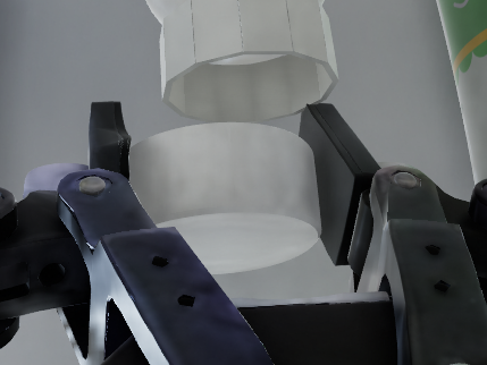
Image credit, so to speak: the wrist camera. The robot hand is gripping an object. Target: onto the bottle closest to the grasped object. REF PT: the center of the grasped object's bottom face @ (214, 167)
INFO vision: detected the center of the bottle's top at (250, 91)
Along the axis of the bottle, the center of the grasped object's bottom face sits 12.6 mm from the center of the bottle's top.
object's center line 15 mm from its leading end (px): (218, 231)
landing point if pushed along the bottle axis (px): (211, 114)

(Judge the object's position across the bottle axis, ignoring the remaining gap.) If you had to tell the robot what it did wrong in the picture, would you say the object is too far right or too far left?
I'd say it's too far left.

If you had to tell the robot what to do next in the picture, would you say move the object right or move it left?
I'd say move it right.

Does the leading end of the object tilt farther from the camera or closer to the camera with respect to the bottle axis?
farther

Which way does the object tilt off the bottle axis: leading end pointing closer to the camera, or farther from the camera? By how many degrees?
farther, 6.3 degrees

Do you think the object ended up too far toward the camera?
No
